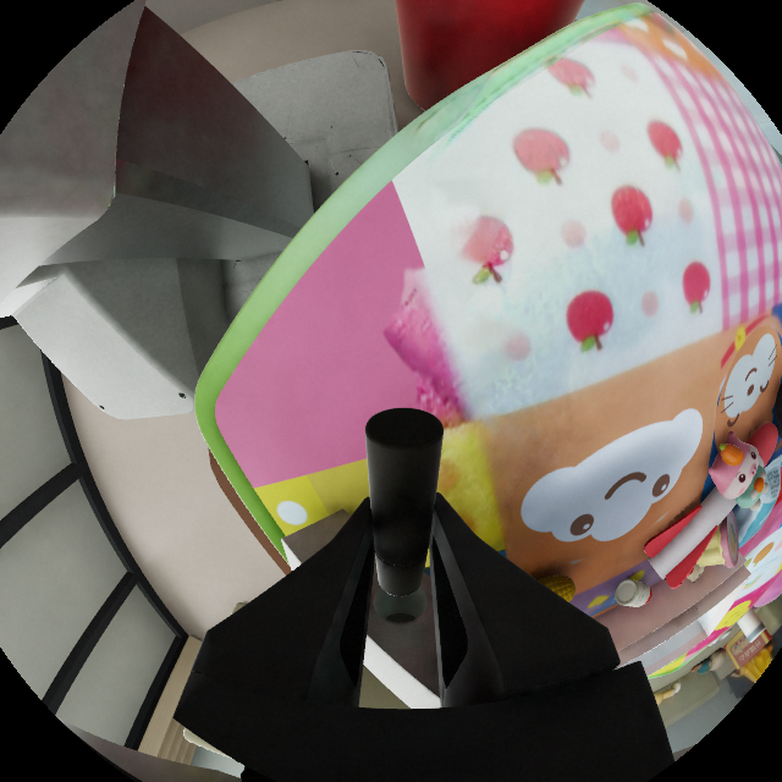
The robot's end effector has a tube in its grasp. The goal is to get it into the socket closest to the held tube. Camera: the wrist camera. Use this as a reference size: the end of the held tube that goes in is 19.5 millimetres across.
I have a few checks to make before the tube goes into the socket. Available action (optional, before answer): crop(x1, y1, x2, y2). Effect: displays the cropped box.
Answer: crop(230, 370, 500, 640)
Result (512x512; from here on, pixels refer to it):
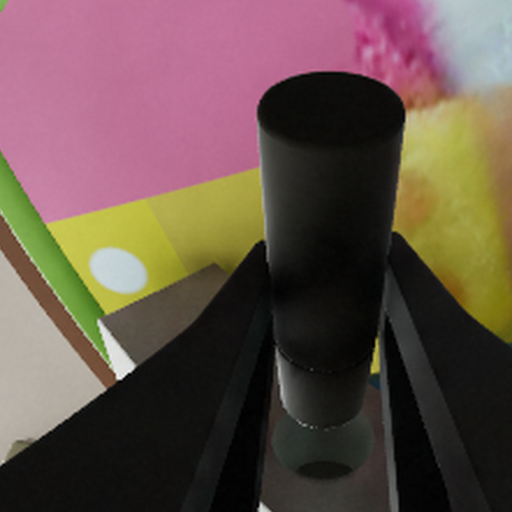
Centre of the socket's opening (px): [323, 437]
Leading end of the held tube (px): [323, 395]
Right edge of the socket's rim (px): [374, 436]
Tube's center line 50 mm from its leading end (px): [328, 234]
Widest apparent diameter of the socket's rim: 102 px
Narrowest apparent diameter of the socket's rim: 80 px
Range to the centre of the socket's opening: 15.3 cm
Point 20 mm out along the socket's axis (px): [322, 389]
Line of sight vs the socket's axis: 33 degrees
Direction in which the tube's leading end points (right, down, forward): [0.00, 0.90, 0.43]
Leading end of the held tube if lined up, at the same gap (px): [322, 396]
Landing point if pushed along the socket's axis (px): [323, 436]
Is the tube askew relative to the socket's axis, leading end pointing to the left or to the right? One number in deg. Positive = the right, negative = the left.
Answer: -1
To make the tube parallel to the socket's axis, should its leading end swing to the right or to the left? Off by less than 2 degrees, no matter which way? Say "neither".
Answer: neither
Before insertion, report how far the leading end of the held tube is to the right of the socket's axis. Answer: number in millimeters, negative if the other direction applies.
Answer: 0.2
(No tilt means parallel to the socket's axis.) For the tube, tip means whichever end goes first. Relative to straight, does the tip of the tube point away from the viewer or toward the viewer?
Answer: away
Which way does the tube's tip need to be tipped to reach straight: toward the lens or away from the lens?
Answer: Toward the lens, by 6°.
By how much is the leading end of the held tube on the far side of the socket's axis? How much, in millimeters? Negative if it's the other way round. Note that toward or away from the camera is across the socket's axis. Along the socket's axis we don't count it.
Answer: 0.3
